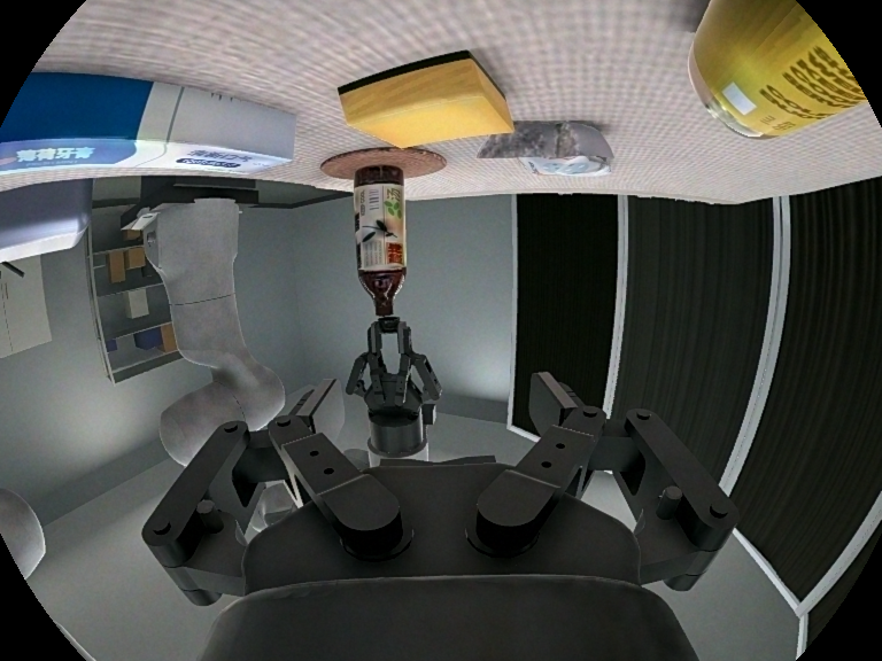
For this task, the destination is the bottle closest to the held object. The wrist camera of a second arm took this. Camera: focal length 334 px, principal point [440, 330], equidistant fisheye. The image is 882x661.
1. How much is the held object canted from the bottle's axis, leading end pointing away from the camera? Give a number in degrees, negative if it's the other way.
+1
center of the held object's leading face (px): [388, 318]
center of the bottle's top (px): [384, 314]
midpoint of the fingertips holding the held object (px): [388, 327]
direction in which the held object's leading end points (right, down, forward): [-0.03, -0.97, -0.24]
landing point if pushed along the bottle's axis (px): [388, 314]
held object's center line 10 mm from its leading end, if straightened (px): [389, 326]
